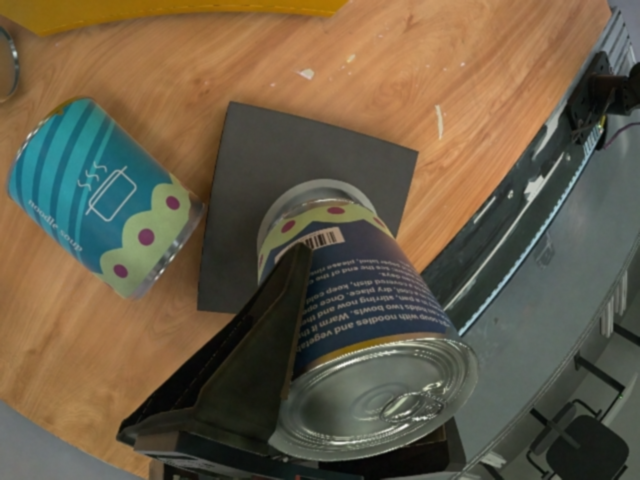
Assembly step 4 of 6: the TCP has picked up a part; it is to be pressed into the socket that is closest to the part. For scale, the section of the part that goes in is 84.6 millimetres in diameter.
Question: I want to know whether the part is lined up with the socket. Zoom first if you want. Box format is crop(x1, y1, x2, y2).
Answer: crop(130, 110, 470, 450)
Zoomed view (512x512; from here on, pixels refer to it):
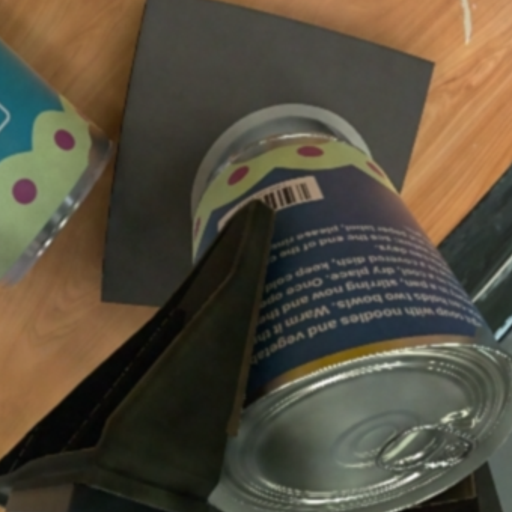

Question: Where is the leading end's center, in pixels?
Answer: (295, 224)

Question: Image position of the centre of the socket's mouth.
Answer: (289, 202)

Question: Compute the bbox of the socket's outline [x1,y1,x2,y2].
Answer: [203, 116, 367, 280]

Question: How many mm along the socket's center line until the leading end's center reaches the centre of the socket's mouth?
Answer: 37 mm

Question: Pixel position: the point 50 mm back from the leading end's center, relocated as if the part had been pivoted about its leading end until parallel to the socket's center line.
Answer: (346, 277)

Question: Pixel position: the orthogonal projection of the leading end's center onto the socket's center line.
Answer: (317, 229)

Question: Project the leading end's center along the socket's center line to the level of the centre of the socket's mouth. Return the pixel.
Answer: (270, 197)

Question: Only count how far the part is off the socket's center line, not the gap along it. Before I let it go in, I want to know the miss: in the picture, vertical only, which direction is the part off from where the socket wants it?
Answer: Up

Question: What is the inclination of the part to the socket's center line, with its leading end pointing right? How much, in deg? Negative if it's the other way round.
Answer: 8.9

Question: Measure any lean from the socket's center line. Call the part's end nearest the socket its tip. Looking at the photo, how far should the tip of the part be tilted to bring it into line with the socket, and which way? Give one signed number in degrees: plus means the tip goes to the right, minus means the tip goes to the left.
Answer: -8.9°

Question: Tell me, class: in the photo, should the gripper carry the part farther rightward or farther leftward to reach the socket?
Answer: It should carry it farther rightward.

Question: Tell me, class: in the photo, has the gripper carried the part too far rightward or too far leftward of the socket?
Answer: It has carried it too far leftward.

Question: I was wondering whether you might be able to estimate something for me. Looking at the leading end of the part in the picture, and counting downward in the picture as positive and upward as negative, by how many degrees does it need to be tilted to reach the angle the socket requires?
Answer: +11.1°
